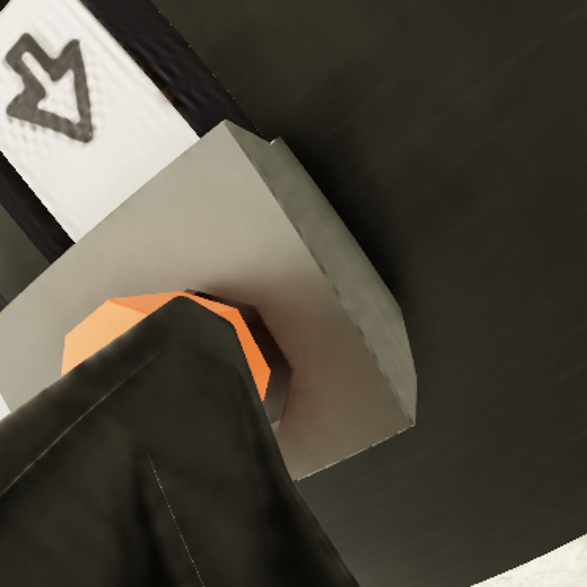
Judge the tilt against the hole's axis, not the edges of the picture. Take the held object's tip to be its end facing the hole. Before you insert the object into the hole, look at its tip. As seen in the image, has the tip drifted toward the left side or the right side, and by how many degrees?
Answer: The right side, 10 degrees
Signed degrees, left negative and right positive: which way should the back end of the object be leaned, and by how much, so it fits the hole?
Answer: +10°
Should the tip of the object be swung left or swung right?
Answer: It should be swung left.
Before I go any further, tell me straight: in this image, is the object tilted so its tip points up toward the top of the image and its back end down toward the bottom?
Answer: No
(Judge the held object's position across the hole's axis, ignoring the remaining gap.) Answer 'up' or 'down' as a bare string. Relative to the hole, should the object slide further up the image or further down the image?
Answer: down
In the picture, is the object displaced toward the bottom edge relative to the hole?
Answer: No
